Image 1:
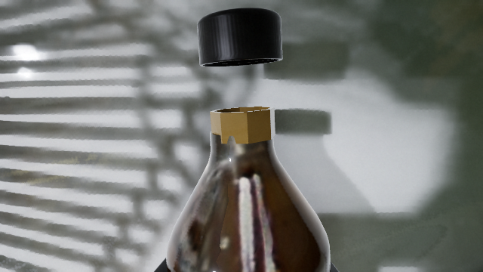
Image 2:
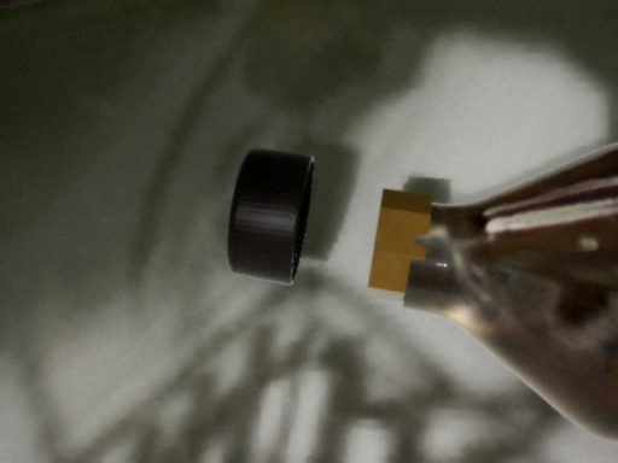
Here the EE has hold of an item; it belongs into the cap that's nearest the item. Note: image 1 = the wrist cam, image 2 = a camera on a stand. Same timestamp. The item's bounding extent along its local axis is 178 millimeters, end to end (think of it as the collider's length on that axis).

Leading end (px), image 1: [242, 108]
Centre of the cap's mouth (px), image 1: [241, 62]
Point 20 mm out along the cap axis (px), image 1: [244, 115]
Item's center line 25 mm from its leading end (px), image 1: [245, 168]
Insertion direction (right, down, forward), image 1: [-0.06, -0.98, -0.21]
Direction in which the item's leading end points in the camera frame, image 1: [-0.06, -0.98, -0.17]
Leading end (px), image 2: [373, 242]
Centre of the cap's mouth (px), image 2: [302, 220]
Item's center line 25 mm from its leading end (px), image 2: [480, 258]
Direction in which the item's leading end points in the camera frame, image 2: [-0.98, -0.15, 0.11]
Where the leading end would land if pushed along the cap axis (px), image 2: [301, 230]
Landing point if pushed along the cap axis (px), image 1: [239, 63]
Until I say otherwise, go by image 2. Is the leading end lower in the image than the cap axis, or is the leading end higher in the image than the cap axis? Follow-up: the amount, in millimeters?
2.3 mm lower
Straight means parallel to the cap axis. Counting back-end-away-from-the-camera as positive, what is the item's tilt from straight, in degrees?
-2 degrees
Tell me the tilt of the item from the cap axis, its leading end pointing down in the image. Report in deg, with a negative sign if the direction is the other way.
1
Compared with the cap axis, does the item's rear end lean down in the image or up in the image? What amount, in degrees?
1 degree up
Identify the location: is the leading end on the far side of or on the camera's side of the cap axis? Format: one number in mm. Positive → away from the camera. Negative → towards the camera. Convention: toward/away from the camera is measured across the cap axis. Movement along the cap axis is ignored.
2.5
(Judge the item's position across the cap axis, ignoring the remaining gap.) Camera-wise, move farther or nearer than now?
Nearer
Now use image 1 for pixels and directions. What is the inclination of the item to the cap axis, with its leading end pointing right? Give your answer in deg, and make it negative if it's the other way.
0
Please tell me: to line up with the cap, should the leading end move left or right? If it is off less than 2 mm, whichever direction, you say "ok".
ok
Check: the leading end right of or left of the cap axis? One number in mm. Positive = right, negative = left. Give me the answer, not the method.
-0.6
